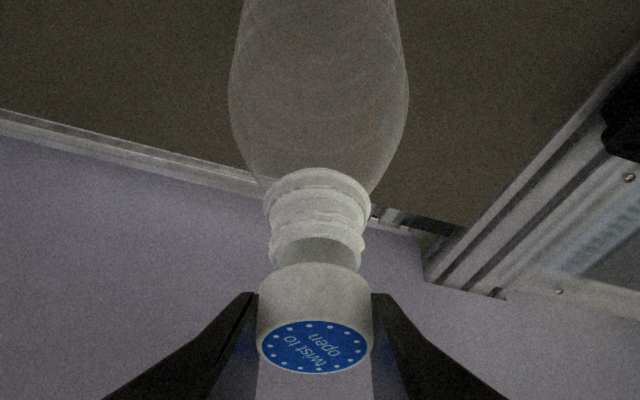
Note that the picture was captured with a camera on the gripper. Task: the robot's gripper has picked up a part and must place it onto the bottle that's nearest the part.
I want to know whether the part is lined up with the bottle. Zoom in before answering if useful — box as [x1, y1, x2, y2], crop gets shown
[200, 160, 400, 360]
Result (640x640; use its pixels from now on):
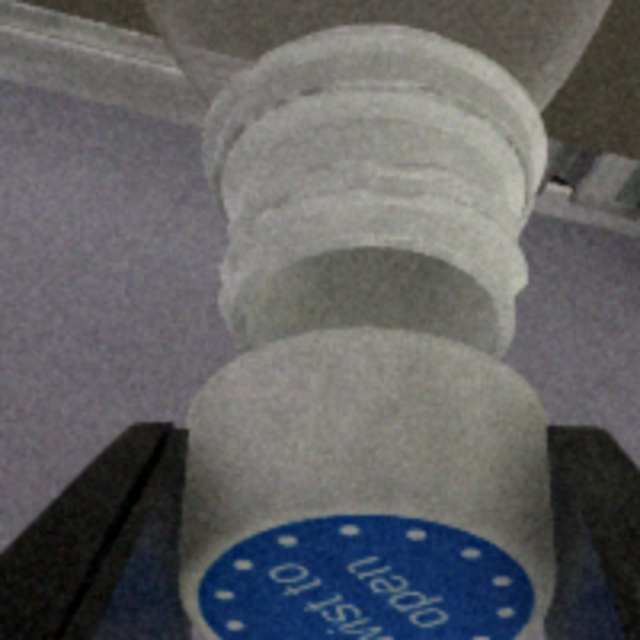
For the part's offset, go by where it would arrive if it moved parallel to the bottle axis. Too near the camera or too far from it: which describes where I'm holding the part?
Too far from it.
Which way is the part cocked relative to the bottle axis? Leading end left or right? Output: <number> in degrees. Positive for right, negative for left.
0
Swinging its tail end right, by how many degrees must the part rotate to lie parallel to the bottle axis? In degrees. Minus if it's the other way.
0
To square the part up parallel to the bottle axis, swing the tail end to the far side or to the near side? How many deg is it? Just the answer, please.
far side, 1°
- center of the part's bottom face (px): [367, 435]
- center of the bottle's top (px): [372, 328]
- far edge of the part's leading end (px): [366, 530]
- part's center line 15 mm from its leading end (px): [366, 598]
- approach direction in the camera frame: [0.01, -0.74, 0.67]
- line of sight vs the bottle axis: 54°
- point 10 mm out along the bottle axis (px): [370, 427]
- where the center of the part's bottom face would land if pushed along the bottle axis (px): [369, 342]
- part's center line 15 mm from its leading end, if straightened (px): [364, 600]
